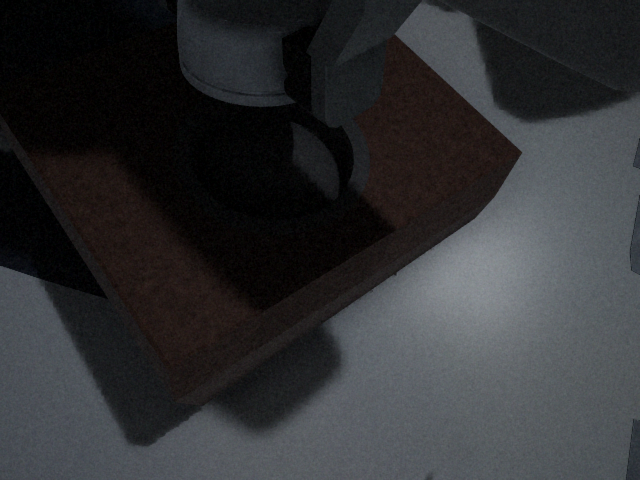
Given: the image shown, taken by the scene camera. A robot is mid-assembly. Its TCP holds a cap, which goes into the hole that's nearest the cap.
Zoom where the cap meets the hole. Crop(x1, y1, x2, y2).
crop(40, 0, 420, 380)
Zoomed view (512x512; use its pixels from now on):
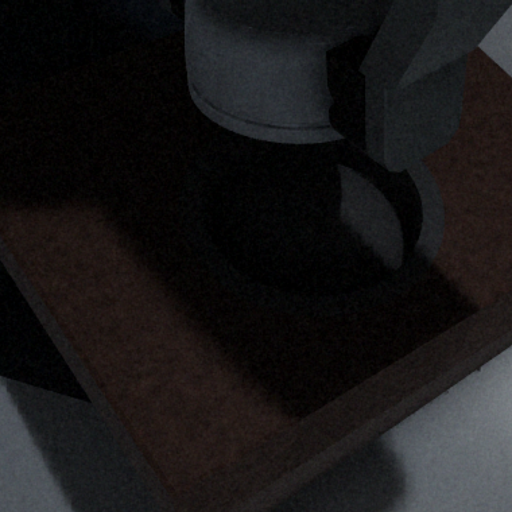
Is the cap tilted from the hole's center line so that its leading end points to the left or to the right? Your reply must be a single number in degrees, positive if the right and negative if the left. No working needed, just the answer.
3
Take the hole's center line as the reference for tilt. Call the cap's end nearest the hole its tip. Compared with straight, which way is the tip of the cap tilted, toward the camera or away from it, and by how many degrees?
Toward the camera, 11°
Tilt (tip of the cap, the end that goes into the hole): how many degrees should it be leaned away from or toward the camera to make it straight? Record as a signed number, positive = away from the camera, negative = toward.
11°
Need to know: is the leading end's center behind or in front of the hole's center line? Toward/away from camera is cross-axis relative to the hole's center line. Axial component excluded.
Behind
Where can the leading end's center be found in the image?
[295, 84]
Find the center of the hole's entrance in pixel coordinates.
[314, 204]
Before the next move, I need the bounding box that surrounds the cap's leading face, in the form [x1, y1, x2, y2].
[188, 33, 399, 145]
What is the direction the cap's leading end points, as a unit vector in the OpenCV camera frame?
[-0.07, 0.69, 0.72]
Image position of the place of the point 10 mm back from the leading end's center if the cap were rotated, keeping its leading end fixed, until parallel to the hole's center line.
[298, 42]
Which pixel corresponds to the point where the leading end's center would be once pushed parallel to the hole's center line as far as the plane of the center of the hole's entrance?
[290, 162]
